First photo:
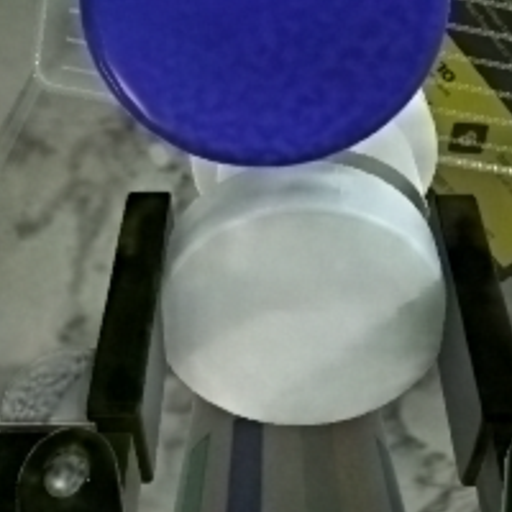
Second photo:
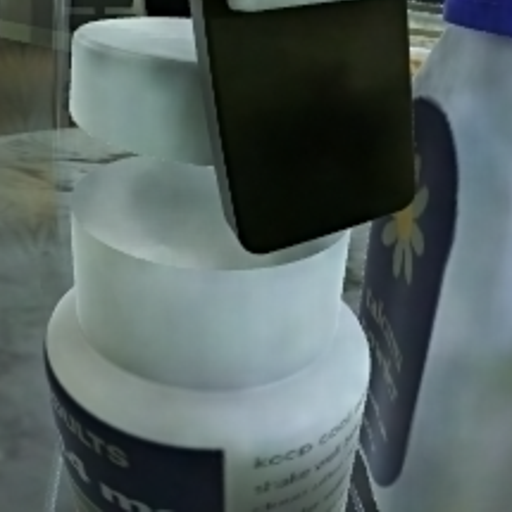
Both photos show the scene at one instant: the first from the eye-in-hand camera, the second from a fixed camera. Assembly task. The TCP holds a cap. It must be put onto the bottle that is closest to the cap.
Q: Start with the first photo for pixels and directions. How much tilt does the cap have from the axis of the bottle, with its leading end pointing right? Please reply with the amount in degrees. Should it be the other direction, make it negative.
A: 1
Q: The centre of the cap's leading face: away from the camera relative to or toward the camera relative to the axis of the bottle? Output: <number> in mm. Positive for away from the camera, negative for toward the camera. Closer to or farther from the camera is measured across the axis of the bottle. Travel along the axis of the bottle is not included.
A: -4
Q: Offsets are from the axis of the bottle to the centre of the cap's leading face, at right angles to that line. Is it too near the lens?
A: Yes
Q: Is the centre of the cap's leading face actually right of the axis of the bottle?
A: no
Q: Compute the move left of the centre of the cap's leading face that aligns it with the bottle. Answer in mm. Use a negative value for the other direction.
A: -4
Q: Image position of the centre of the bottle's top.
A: (322, 240)
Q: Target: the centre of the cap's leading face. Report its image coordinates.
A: (300, 272)
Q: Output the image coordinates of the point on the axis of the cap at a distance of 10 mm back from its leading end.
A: (302, 318)
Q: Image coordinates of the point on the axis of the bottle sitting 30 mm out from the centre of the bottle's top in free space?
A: (336, 380)
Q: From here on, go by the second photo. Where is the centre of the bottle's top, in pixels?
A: (211, 198)
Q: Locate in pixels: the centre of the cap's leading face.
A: (228, 115)
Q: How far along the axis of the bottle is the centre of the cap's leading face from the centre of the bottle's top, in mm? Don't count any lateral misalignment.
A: 11 mm
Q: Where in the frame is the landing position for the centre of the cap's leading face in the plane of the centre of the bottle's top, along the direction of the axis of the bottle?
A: (224, 185)
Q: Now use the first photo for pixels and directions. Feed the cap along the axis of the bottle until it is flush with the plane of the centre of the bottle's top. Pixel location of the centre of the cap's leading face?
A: (297, 227)
